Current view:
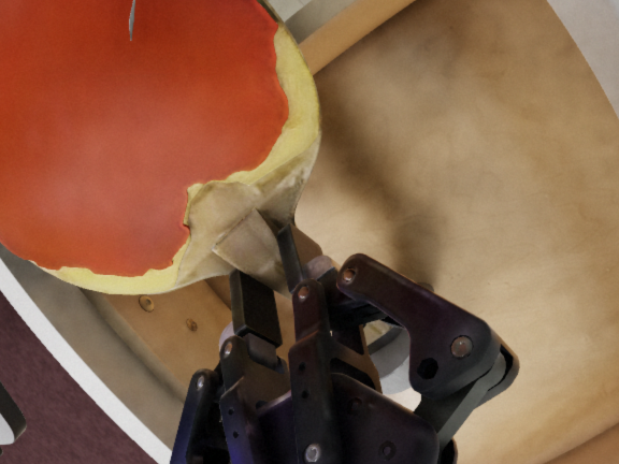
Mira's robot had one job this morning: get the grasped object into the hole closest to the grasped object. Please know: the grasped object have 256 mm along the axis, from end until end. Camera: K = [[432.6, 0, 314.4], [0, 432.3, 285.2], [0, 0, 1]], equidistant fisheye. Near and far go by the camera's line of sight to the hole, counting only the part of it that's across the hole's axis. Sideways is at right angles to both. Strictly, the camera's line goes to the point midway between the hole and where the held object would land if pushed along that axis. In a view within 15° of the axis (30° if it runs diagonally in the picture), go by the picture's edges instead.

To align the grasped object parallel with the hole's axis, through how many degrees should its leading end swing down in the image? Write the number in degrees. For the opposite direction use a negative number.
-1
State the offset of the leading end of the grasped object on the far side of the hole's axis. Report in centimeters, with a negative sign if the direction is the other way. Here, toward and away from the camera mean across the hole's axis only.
-0.16
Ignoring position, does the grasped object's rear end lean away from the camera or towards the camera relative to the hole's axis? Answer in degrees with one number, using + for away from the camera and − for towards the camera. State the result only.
+1
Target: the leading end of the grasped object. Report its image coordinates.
(372, 324)
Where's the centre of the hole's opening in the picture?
(374, 329)
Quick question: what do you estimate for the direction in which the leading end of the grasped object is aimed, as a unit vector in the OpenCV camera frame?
[0.65, 0.48, 0.60]
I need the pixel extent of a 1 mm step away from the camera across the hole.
1.3
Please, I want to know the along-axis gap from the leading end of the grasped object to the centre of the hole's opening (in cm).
0.51 cm
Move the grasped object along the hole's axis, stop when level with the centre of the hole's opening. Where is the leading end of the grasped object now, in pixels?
(377, 327)
